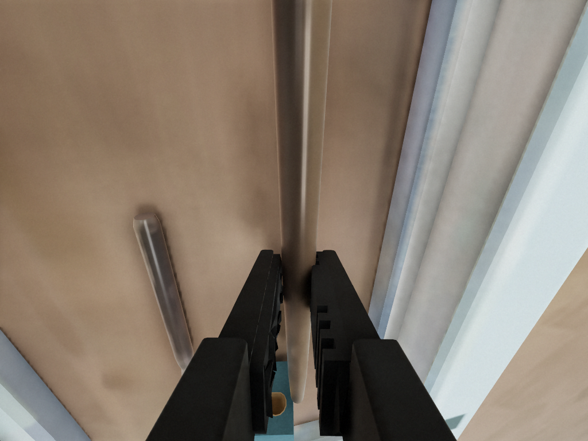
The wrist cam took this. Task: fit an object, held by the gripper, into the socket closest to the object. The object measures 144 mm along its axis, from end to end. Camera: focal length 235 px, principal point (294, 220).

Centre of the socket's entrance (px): (275, 403)
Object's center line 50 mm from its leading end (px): (297, 328)
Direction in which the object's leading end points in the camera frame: [0.00, 0.85, 0.52]
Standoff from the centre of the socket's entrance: 0.4 cm
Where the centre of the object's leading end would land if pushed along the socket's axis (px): (297, 402)
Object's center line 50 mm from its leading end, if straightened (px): (298, 317)
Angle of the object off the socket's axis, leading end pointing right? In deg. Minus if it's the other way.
1
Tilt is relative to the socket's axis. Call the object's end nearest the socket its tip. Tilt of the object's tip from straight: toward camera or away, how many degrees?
Away, 5°
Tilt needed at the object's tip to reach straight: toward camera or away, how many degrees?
Toward, 5°
